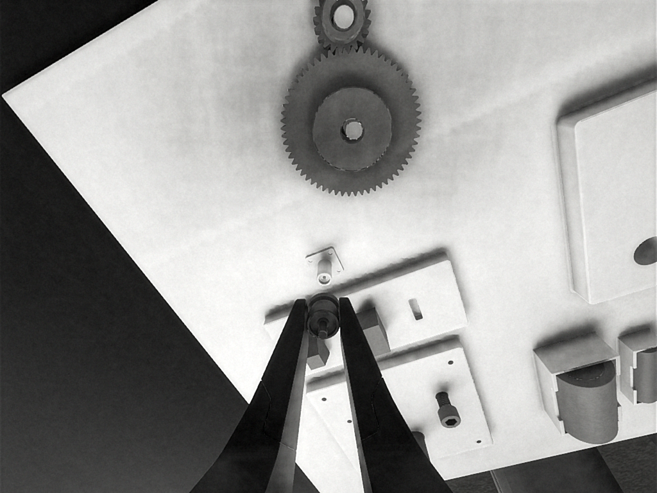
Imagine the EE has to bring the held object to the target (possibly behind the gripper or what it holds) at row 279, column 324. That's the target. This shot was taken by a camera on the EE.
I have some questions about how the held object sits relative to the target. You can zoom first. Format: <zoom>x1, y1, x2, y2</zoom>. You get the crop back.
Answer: <zoom>250, 220, 400, 370</zoom>
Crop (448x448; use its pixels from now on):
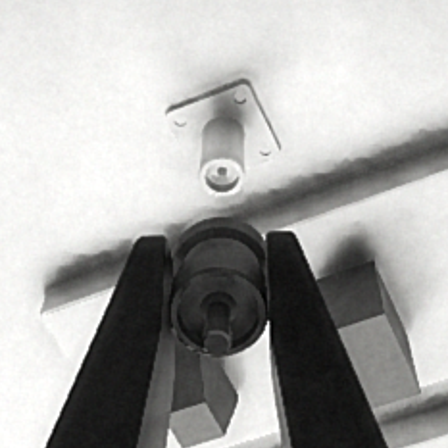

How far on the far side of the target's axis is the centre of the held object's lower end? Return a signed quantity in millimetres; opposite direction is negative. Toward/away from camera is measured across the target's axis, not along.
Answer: -3.9

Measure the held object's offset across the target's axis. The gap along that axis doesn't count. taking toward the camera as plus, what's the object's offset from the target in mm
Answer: +3.9 mm

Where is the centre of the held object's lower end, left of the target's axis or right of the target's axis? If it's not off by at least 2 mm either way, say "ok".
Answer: ok

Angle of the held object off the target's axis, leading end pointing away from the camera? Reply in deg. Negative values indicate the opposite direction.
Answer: 9.3

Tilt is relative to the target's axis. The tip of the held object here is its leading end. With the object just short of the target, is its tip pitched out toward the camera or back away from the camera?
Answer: Back away from the camera
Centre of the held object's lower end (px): (222, 260)
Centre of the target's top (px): (221, 177)
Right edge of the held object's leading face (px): (271, 262)
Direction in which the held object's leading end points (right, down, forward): [0.02, -0.29, 0.96]
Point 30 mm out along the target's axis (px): (218, 285)
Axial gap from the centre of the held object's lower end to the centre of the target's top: 29.2 mm
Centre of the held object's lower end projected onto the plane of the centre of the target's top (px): (224, 158)
